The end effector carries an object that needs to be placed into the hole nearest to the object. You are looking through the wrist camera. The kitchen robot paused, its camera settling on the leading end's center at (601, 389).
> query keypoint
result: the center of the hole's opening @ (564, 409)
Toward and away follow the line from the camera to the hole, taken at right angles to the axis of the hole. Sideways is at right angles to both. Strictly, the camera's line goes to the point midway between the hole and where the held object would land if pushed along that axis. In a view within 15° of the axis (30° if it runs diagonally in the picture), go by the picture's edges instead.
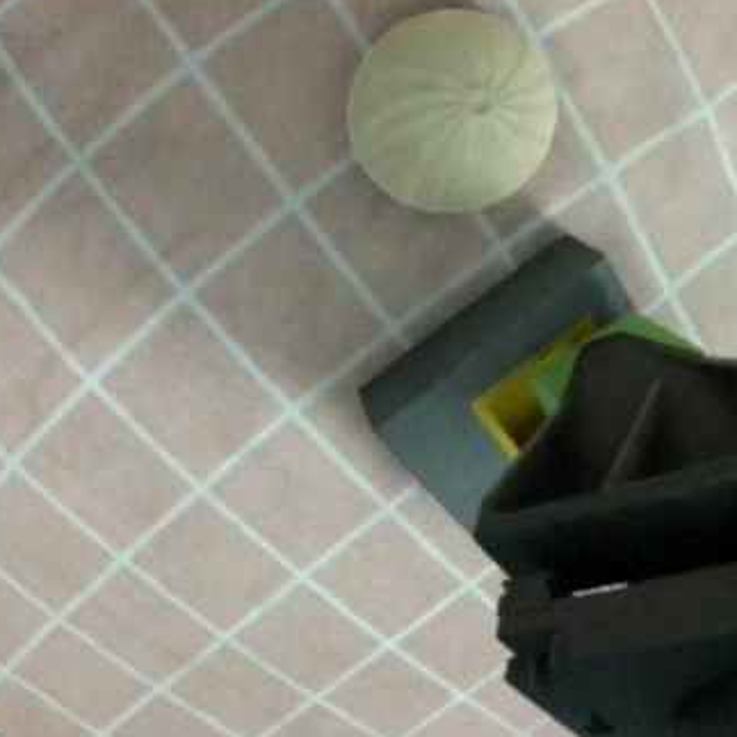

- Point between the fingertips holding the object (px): (630, 382)
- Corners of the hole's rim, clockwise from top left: (482, 405), (586, 327), (638, 412), (545, 484)
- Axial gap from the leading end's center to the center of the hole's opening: 7.5 mm
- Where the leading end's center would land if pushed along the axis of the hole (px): (589, 379)
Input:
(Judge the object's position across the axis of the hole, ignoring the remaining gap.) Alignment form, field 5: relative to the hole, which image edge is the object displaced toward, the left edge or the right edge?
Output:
Right edge
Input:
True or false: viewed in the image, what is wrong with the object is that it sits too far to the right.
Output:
True
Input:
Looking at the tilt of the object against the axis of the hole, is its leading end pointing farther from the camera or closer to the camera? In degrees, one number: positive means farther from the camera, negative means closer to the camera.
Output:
0
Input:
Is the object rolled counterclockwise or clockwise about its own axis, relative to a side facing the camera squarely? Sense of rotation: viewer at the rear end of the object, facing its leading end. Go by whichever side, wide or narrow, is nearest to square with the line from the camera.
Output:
Clockwise
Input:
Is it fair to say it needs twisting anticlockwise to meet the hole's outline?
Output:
Yes
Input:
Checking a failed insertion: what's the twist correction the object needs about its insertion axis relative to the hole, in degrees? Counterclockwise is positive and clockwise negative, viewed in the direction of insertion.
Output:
9°
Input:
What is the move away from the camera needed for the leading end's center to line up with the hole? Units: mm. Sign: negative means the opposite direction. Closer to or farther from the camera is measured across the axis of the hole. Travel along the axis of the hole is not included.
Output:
1.2
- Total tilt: 1°
